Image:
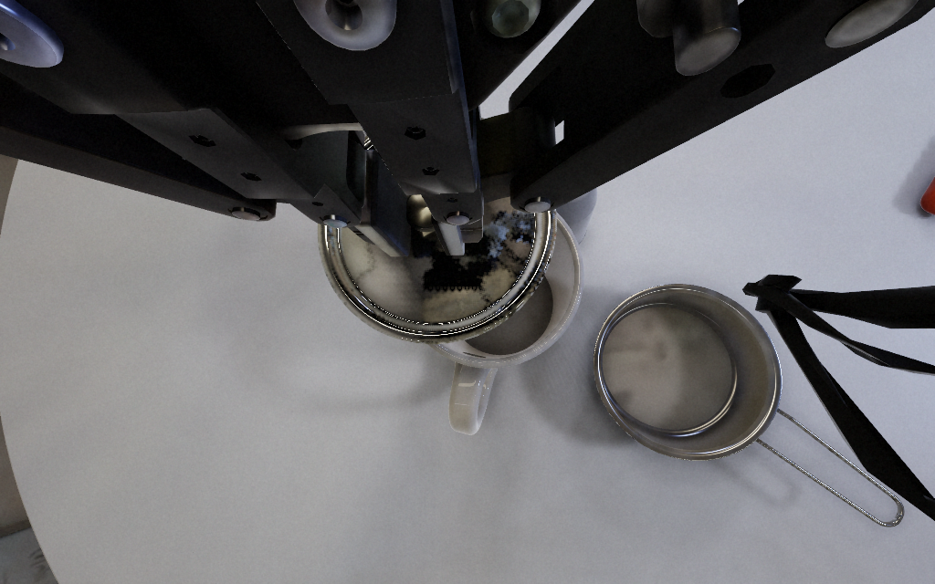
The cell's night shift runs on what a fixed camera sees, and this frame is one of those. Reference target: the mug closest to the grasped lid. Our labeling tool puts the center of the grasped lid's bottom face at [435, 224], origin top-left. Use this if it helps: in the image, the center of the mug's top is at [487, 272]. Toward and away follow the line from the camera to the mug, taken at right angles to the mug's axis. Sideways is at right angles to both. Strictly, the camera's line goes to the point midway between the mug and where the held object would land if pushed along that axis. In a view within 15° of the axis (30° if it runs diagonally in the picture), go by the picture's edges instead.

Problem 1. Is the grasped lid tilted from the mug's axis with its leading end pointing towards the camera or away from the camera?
Away
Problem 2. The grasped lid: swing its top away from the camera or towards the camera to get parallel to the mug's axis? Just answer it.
Away
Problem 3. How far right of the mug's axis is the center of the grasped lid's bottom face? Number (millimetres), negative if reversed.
-9
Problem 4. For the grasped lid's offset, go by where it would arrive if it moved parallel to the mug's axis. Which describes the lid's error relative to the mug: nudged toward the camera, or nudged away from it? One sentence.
It's nudged away from the camera.
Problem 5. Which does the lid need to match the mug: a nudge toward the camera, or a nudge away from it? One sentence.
It needs a nudge toward the camera.
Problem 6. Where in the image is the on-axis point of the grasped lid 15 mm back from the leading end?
[428, 210]
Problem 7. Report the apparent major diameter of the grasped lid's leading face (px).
205 px
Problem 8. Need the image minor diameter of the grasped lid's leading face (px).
195 px
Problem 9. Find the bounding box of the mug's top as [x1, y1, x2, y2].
[399, 186, 584, 367]
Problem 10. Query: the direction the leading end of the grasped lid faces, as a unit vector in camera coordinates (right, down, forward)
[0.08, 0.12, 0.99]
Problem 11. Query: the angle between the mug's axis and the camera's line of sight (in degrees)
14°
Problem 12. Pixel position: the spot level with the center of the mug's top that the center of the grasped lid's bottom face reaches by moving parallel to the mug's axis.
[443, 236]
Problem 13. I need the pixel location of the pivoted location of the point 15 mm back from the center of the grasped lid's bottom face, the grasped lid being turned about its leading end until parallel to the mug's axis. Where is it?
[425, 209]
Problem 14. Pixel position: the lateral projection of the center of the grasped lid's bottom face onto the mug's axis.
[483, 264]
